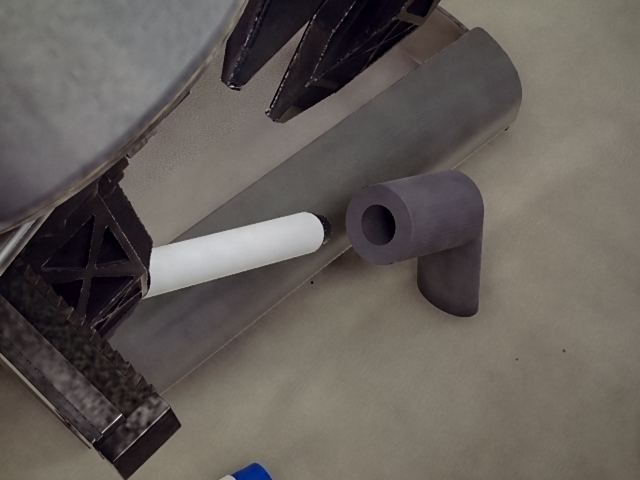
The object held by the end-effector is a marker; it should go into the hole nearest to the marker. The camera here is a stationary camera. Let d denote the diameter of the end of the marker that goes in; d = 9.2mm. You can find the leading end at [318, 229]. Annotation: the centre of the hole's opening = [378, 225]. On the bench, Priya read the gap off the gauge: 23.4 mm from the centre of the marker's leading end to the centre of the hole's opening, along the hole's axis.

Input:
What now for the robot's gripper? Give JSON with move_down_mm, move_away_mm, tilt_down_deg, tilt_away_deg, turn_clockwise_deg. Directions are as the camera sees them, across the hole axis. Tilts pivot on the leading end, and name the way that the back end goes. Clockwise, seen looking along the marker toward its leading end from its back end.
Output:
{"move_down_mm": 2.2, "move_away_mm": 0.4, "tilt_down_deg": -1, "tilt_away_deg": 5, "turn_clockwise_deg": 0}
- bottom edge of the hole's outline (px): [383, 245]
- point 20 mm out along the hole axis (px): [328, 236]
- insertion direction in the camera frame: [0.59, -0.14, 0.80]
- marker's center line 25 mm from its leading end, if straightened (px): [251, 245]
